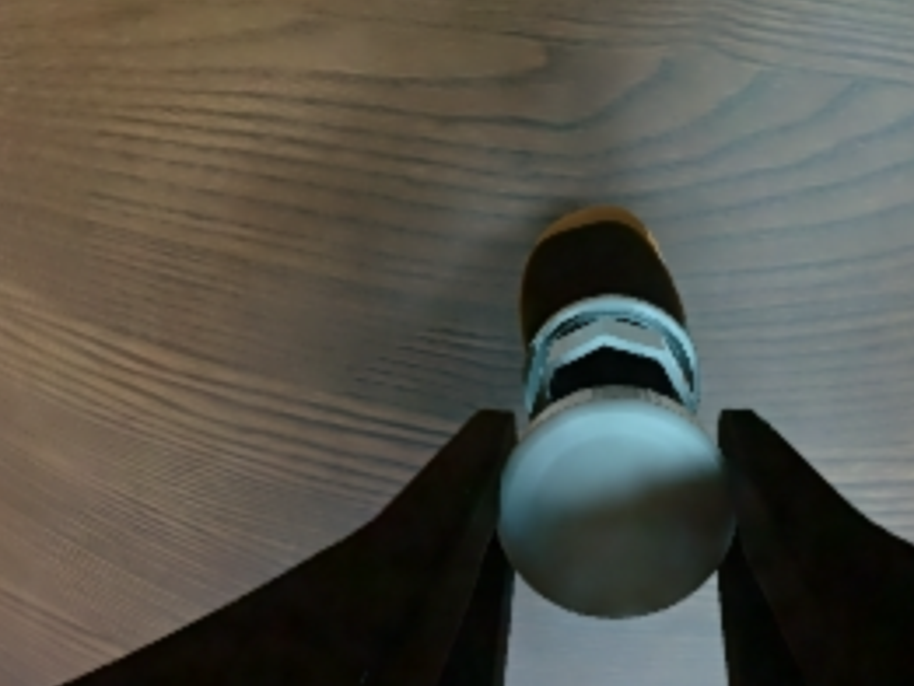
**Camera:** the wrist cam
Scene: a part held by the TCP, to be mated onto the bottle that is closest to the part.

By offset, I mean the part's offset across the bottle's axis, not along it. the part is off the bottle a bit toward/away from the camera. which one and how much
away, 8 mm
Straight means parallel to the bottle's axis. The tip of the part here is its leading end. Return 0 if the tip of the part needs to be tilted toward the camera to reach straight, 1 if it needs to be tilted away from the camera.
0
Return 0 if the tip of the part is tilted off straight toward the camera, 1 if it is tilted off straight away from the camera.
1
